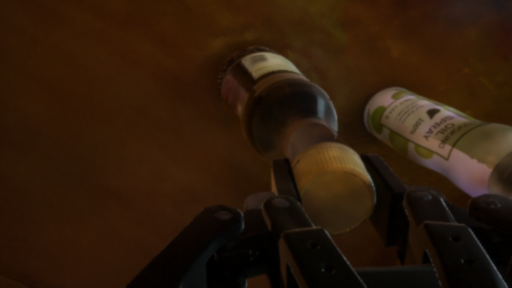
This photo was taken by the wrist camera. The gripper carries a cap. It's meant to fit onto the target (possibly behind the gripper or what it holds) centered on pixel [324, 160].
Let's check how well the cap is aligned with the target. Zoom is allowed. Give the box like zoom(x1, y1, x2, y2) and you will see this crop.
zoom(250, 90, 380, 220)
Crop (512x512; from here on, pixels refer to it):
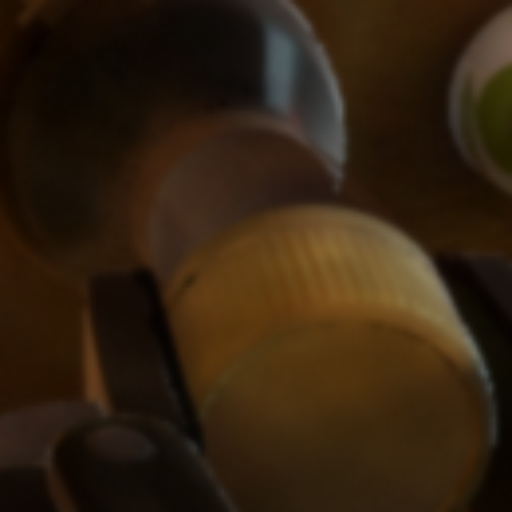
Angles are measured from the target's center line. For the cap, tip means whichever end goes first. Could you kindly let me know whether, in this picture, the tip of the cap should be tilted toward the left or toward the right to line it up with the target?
The tip should be tilted toward the left.
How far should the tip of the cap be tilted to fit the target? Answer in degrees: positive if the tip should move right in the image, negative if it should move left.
-9°
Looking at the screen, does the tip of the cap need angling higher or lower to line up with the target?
Lower
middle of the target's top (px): [293, 276]
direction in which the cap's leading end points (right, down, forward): [-0.02, -0.44, 0.90]
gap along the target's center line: 14.4 mm
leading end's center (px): [297, 344]
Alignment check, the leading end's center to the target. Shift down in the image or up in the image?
up
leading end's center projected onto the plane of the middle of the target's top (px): [255, 296]
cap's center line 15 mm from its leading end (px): [324, 422]
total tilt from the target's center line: 11 degrees
